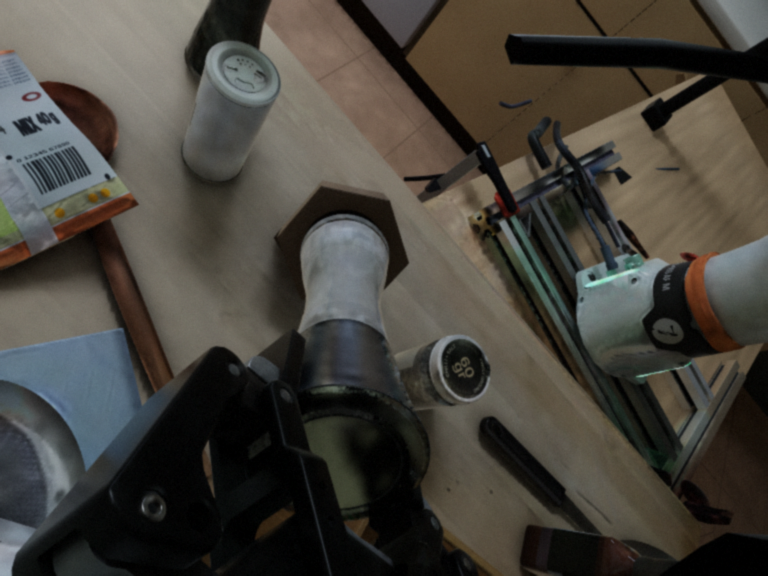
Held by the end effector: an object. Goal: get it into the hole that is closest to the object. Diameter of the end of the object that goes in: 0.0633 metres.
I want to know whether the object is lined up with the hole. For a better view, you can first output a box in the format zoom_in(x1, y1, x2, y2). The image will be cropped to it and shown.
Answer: zoom_in(120, 146, 550, 576)
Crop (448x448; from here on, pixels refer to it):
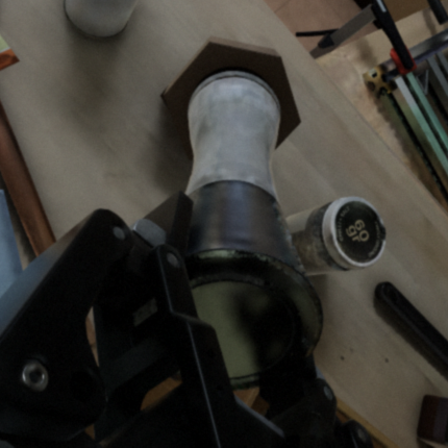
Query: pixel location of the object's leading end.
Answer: (234, 115)
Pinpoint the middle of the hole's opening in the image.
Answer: (233, 109)
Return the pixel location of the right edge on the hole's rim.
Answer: (276, 108)
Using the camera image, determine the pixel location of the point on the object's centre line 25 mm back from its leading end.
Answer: (234, 130)
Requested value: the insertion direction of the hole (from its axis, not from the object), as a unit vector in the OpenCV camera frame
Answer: [-0.11, -0.31, 0.94]
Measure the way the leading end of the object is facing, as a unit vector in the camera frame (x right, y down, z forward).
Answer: [-0.06, -0.44, 0.90]
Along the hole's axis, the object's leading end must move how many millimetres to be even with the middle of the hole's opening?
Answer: Hard to tell from nearly end-on: roughly 21 to 58 mm. A side view would help.
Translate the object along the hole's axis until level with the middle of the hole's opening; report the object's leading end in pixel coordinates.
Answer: (233, 105)
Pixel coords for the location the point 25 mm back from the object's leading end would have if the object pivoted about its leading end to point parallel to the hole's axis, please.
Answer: (235, 125)
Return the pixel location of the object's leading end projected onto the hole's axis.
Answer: (234, 119)
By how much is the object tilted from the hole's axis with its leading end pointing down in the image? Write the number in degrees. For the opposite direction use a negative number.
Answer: -8
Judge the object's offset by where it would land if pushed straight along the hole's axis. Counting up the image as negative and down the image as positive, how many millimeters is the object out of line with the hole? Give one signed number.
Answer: -2.7 mm
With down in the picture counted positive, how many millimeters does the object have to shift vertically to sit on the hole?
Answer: 2.7 mm
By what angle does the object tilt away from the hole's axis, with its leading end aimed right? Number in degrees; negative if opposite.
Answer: 3
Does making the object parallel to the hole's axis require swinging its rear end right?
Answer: yes
